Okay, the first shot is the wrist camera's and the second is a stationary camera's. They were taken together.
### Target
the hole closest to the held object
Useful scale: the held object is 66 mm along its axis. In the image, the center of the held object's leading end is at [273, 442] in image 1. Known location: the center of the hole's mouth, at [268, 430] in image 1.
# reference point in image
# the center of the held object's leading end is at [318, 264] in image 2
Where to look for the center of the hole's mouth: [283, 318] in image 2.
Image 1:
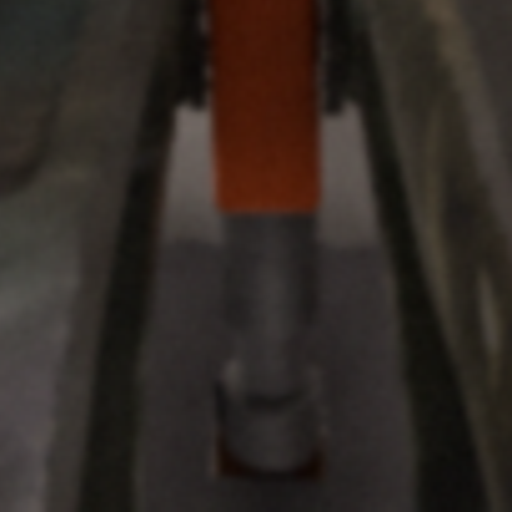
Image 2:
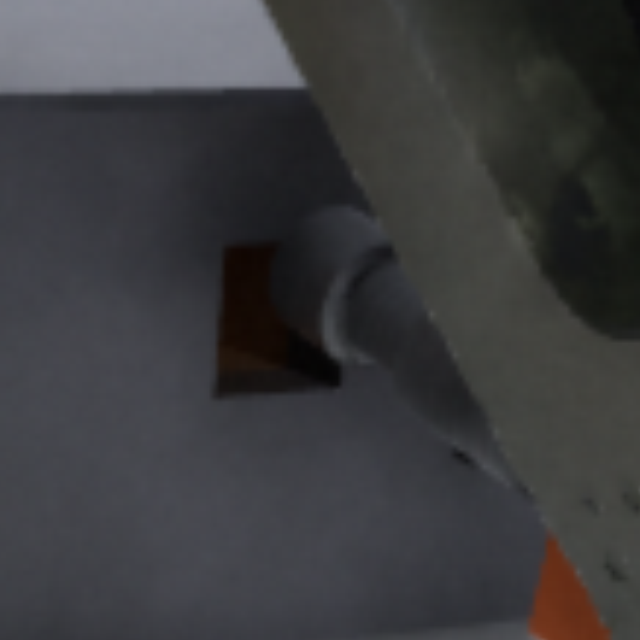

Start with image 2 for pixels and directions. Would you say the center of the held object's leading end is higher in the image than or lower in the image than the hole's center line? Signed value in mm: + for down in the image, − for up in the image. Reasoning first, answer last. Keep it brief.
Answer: Leading end at [318, 264], hole at [283, 318]
Gap along the axis ≈ 3.7 mm
Pushed straight in, it lands at [283, 252]
Its miss has a component of 62.3 px up in the image
Scale that way ≈ 16.48 px/mm
Offset = 62.3 / 16.48 = 3.8 mm
Answer: -3.8

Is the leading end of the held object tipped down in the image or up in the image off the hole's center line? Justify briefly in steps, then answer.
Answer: Leading end at [318, 264]
10 mm back along its center line: [414, 331]
If it were straight, that would be at [416, 298]
The difference has a component of 31.8 px down in the image
At about 17.24 px/mm, that's 31.8 / 17.24 = 1.8 mm
Its back end leans asin(1.8 / 10) = 10° that way, so its leading end points up in the image
Answer: up

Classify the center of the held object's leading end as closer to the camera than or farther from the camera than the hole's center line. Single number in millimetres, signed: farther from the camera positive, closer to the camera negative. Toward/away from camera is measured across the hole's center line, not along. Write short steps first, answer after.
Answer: Image 2: leading end at [318, 264], hole at [283, 318]
Image 1: leading end at [273, 442], hole at [268, 430]
Let g be the gap along the axis, d the offset away from image 2's camera, and s the offset downward in image 2
s ≈ -3.8 mm
In image 2 it looks 0.9 mm out along the axis: 0.6 g + 0.8 d + 0.01 s = 0.9
In image 1 it looks 0.4 mm across the axis (right is positive): -0.95 d + 0.32 s = 0.4
Solving: g = 3.8 mm, d = -1.7 mm
Answer: -1.7

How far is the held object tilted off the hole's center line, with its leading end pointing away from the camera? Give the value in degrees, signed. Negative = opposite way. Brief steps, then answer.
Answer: Leading end at [318, 264]
10 mm back along its center line: [414, 331]
If it were straight, that would be at [416, 298]
The difference has a component of 11.4 px farther from the camera
At about 13.5 px/mm, that's 11.4 / 13.5 = 0.8 mm
Its back end leans asin(0.8 / 10) = 5° that way, so its leading end points closer to the camera
Answer: -5
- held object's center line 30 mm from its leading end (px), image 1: [265, 128]
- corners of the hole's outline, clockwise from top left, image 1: [215, 383], [322, 386], [325, 480], [213, 475]
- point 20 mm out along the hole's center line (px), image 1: [269, 266]
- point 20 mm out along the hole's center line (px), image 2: [479, 391]
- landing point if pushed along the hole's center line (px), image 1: [273, 471]

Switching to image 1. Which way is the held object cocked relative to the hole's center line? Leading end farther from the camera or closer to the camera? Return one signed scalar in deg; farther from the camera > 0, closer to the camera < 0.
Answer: -12

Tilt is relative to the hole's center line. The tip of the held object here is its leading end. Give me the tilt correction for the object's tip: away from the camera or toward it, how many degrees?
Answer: Away from the camera, 12°

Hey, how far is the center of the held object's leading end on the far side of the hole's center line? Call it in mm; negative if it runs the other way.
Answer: -4.1
